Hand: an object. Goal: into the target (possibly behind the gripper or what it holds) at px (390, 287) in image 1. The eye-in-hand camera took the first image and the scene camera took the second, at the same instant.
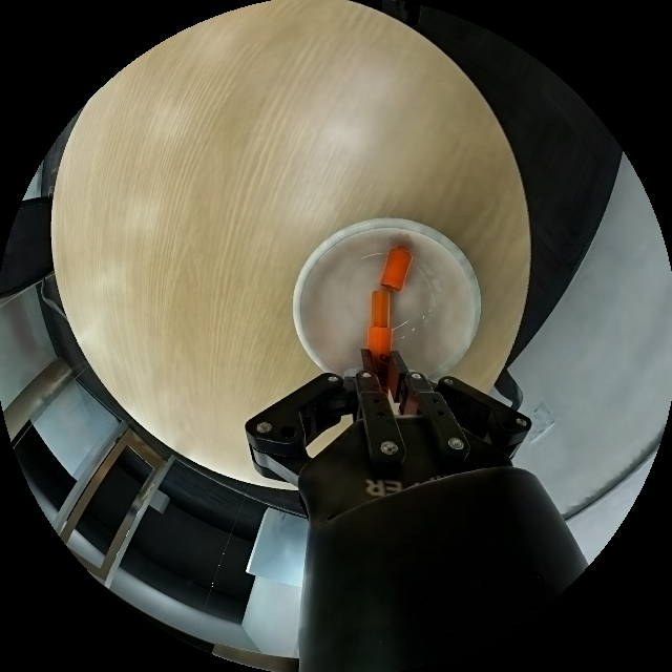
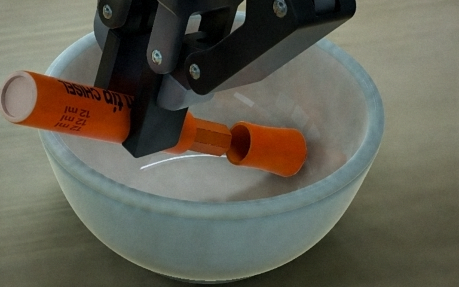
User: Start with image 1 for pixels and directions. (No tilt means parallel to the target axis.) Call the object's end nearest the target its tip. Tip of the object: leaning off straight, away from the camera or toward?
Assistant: Away
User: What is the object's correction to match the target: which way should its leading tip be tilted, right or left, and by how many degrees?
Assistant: Right, 16 degrees
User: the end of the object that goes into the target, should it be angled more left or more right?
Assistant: right
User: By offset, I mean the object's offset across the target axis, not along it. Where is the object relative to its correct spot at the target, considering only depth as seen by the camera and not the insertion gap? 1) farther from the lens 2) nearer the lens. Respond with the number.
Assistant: 1
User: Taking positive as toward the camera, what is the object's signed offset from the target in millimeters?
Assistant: -2.0 mm
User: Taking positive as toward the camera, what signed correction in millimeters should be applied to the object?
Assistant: +2.0 mm
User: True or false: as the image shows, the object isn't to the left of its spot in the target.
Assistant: False
